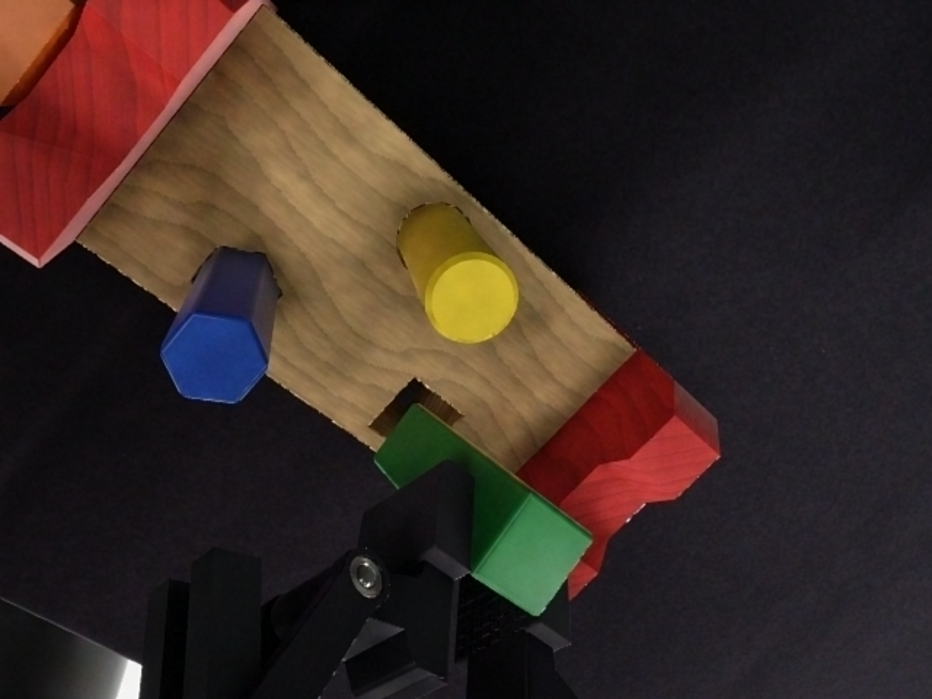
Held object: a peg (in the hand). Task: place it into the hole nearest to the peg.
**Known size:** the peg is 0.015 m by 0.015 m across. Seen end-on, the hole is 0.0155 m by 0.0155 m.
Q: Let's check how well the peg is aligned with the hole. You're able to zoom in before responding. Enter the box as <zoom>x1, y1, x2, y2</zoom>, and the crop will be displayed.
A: <zoom>240, 300, 620, 680</zoom>
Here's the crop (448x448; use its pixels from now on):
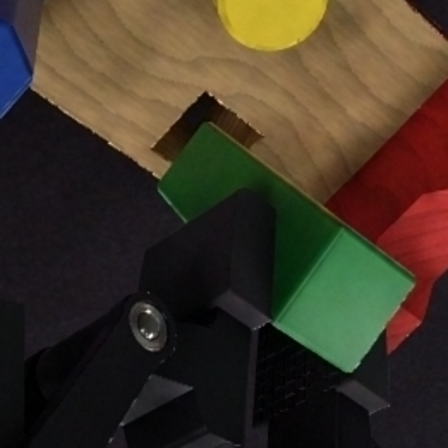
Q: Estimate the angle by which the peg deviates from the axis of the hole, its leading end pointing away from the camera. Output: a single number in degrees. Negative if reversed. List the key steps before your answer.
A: Leading end at [209, 174]
50 mm back along its center line: [334, 289]
If it were straight, that would be at [258, 364]
The difference has a component of 41.1 px closer to the camera
At about 6.24 px/mm, that's 41.1 / 6.24 = 6.6 mm
Its back end leans asin(6.6 / 50) = 8° that way, so its leading end points farther from the camera
=> 8
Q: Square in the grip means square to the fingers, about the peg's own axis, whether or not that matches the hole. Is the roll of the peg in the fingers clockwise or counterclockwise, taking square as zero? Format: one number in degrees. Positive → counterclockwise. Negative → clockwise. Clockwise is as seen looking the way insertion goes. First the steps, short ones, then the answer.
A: Across its leading end, its midline runs from [184, 208] to [235, 140]
Square in the fingers, that would run from [183, 207] to [236, 140]
So it's rolled about 2° counterclockwise
=> 2
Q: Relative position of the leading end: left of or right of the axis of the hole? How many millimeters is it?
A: Left, 1.1 mm
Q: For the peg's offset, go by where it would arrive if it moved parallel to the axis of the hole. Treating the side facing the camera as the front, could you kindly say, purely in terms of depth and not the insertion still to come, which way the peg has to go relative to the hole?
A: Toward the back
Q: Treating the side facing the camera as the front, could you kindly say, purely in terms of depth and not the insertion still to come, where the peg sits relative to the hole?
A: In front of it
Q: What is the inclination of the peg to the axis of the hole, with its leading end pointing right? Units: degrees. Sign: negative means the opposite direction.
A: -14
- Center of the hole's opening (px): [208, 142]
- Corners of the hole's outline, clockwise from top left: [204, 91], [263, 136], [210, 191], [151, 148]
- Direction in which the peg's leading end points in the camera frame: [-0.38, -0.18, 0.91]
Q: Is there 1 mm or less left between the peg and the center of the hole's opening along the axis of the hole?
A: No
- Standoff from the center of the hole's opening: 15.9 mm
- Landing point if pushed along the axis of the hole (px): [199, 134]
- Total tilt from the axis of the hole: 16°
